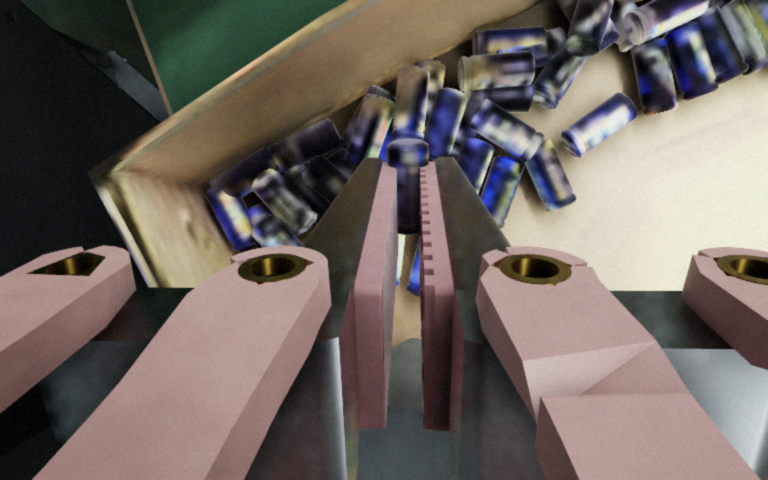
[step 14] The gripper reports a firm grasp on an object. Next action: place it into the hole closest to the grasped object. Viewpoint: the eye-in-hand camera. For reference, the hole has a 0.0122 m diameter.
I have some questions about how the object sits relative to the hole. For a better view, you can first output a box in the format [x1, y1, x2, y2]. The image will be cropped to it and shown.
[220, 30, 610, 420]
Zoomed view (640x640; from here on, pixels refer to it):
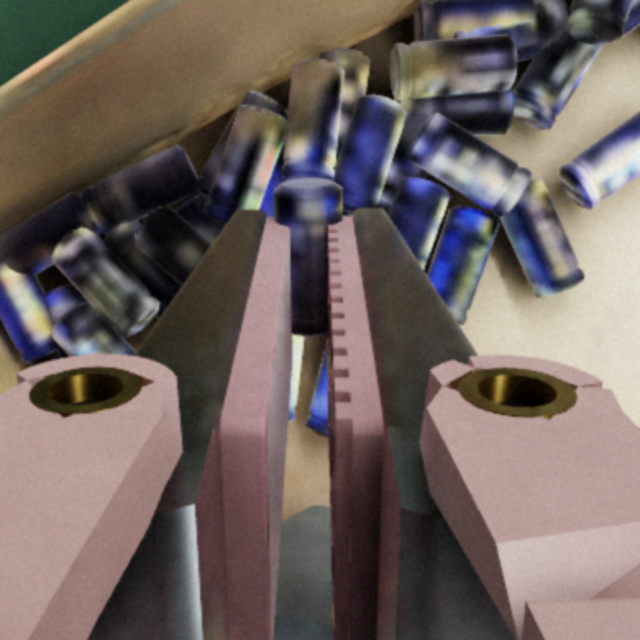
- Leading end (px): x=310, y=326
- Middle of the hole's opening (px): x=372, y=587
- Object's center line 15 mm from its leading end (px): x=308, y=211
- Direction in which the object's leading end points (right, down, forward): [0.04, 0.92, 0.38]
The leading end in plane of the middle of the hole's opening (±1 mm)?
No
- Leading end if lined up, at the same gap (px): x=369, y=327
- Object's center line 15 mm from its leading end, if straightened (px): x=308, y=208
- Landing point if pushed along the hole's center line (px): x=314, y=575
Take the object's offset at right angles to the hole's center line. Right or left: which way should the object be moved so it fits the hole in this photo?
right
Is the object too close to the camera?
No.
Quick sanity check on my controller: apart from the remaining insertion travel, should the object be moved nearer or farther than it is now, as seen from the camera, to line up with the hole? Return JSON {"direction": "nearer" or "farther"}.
{"direction": "nearer"}
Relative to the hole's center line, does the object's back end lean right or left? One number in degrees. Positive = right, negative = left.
0
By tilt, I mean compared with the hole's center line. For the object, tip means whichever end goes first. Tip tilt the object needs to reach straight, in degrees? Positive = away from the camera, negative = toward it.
-19°
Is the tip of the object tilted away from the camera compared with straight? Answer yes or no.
yes
